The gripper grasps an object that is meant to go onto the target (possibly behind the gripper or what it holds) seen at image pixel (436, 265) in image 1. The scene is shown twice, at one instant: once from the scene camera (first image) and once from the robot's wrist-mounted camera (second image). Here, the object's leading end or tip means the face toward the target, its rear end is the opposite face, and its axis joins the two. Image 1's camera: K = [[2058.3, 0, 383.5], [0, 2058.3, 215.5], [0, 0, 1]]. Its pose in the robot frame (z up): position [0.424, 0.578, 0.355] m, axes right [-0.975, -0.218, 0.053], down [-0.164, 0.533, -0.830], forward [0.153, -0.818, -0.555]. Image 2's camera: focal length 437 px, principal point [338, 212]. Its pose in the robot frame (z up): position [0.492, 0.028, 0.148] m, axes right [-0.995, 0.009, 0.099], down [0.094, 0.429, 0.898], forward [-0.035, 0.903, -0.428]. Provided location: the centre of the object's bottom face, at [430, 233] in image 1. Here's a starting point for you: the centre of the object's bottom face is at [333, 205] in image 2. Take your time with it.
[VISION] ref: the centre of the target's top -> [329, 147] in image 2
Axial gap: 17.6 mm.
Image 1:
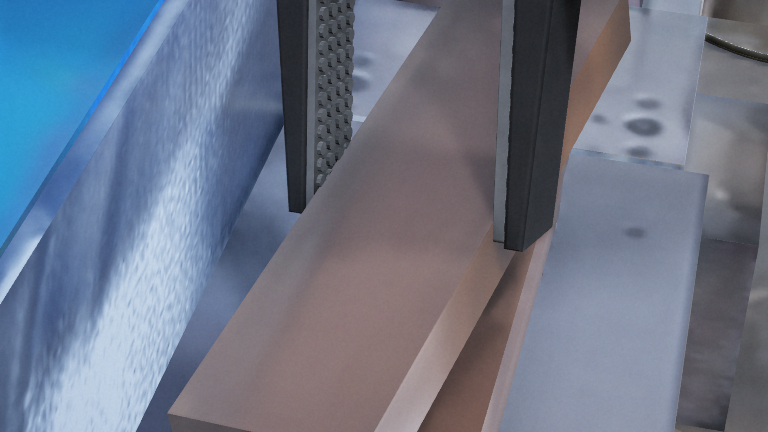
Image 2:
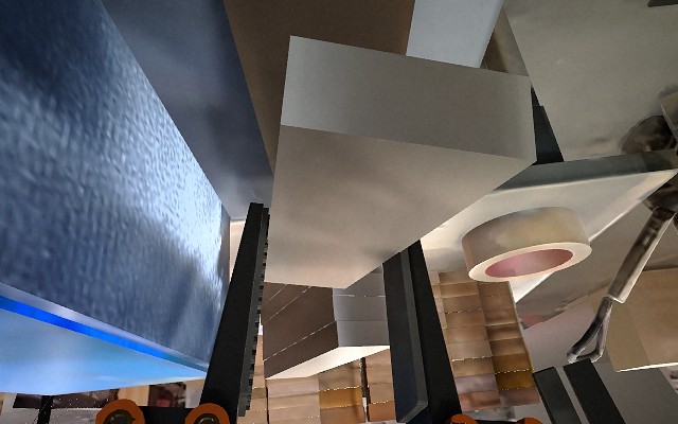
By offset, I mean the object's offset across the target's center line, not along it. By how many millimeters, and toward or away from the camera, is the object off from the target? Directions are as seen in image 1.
12 mm toward the camera.

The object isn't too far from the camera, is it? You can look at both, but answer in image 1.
No, it isn't.

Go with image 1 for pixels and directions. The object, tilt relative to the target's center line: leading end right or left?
Right

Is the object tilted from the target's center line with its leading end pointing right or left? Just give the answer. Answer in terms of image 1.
Right

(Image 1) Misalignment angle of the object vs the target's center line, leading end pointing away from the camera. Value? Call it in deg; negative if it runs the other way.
6

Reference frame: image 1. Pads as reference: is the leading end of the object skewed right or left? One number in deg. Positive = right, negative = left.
0

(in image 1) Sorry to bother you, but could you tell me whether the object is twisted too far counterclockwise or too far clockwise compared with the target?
Clockwise

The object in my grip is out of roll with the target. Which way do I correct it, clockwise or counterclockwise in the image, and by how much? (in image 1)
Counterclockwise, by 11°.

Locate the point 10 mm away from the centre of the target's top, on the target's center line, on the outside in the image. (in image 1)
[439, 232]

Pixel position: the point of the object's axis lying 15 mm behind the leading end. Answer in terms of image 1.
[422, 184]

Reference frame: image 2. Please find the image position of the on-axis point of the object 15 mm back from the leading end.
[330, 245]

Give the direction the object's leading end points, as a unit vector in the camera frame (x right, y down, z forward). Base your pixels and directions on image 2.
[0.06, -0.95, 0.31]

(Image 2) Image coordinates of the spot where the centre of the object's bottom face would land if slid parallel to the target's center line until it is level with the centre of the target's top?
[329, 165]

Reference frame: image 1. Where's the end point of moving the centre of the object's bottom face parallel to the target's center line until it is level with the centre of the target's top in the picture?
[425, 292]

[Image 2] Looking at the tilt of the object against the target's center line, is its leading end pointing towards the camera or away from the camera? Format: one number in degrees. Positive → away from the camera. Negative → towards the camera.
-7
